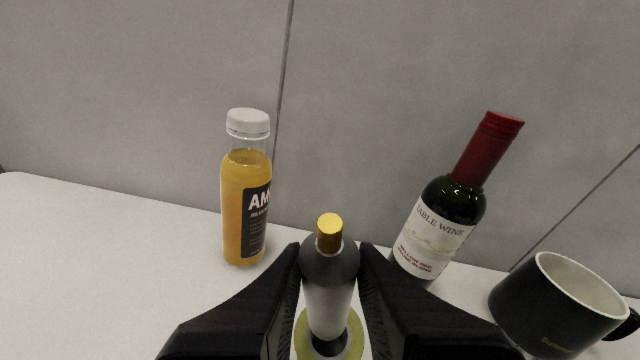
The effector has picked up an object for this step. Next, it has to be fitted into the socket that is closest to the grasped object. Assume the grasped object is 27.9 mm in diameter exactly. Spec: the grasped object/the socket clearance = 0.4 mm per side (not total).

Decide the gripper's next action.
Move the object 1.5 mm to the right and 6.9 mm toward the bottom of the picture. Then slide it straight in.
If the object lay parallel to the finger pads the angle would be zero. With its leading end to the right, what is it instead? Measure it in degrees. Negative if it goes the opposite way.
0.5
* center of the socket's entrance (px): x=329, y=334
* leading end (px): x=327, y=318
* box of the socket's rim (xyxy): [310, 313, 347, 357]
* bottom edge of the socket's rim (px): x=329, y=357
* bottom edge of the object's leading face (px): x=327, y=341
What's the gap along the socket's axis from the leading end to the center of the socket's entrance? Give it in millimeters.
Hard to tell when looking along the axis: about 0 to 18 mm. A look from the side would settle it.
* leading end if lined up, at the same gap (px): x=329, y=329
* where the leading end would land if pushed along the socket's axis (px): x=326, y=324
